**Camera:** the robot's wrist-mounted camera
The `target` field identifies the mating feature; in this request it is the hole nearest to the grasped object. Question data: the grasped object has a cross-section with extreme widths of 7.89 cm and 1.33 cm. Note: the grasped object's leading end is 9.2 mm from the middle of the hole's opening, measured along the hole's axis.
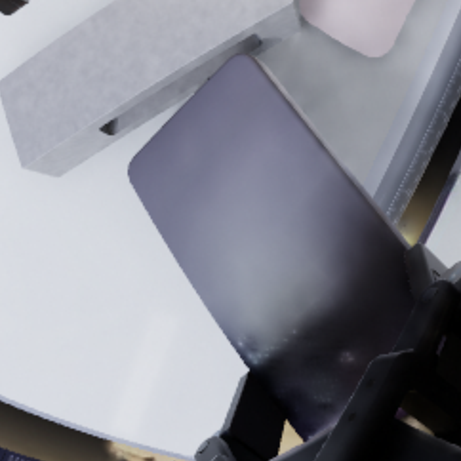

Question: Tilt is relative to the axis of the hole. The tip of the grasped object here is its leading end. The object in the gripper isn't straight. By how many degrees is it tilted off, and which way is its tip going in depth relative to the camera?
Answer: 7°, tip away from the camera

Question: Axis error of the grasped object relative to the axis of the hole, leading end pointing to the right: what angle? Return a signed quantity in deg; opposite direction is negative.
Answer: -6

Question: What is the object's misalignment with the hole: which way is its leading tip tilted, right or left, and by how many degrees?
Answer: Left, 6 degrees

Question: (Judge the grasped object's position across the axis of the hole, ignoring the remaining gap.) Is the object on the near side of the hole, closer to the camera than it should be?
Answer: No

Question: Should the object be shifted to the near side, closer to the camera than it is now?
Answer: Yes

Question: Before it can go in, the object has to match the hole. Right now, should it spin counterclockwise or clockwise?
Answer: clockwise

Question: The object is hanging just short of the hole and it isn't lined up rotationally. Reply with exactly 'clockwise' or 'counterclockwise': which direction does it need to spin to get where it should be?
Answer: clockwise

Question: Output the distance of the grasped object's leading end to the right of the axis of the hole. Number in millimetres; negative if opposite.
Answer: -2.9

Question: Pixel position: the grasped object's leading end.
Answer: (184, 111)

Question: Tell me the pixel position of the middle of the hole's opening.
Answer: (179, 86)

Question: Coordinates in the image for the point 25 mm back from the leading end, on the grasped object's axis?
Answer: (214, 156)

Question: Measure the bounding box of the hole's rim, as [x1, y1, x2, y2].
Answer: [97, 31, 263, 136]

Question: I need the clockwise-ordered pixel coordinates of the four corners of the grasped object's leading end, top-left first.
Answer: (235, 49), (249, 57), (143, 165), (124, 163)

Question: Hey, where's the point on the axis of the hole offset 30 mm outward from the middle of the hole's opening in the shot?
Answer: (210, 145)

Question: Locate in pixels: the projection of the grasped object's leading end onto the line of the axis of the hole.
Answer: (188, 103)

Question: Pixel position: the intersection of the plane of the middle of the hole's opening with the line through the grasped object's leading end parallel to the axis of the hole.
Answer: (176, 94)
